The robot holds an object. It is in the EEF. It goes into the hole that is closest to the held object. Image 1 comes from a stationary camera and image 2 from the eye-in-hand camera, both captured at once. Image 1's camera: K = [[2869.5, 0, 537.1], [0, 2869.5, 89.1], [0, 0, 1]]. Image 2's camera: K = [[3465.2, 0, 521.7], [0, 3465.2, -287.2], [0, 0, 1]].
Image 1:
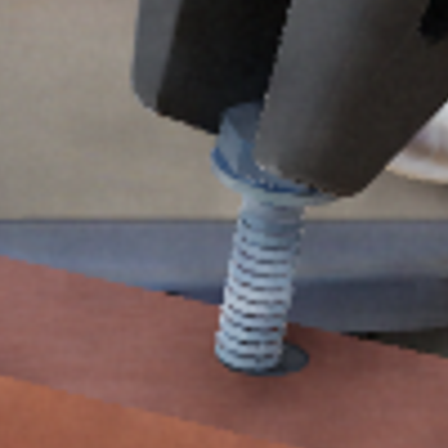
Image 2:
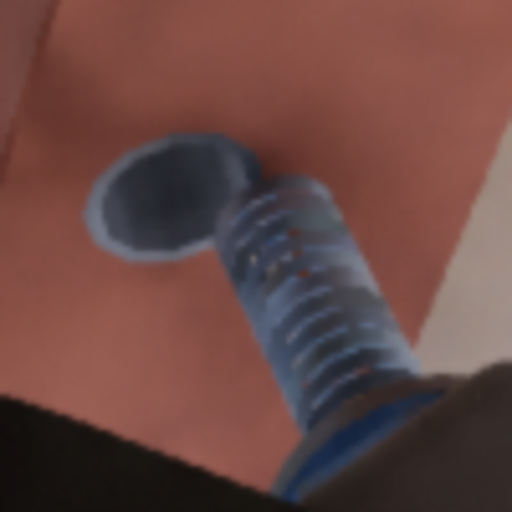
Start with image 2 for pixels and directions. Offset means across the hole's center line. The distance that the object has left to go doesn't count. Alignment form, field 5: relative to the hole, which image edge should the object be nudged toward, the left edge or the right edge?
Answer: Left edge

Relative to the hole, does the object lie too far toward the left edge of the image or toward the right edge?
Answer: It lies too far toward the right edge.

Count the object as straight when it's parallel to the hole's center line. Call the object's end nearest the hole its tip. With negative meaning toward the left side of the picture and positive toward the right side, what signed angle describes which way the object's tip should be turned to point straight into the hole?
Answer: +4°

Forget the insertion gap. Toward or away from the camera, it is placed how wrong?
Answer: Too far away from the camera

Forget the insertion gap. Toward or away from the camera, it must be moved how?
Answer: Toward the camera

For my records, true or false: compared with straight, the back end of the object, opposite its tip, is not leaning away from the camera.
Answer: True
